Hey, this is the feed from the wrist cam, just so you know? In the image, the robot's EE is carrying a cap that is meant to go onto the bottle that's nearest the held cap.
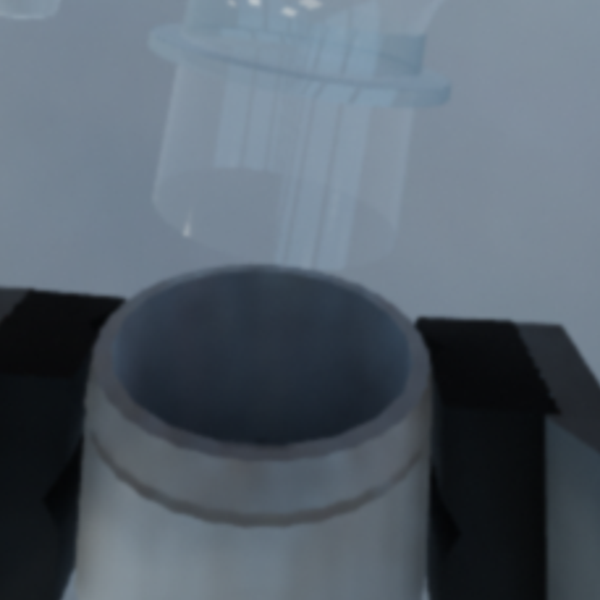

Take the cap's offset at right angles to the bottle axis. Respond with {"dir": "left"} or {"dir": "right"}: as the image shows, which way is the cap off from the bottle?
{"dir": "right"}
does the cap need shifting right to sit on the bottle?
no
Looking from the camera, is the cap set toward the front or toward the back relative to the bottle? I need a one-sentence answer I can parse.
It is set toward the front.
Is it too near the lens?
Yes
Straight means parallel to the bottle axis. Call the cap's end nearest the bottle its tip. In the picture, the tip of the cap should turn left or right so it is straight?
right
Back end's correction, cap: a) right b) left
b
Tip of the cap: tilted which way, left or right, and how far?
7° to the left
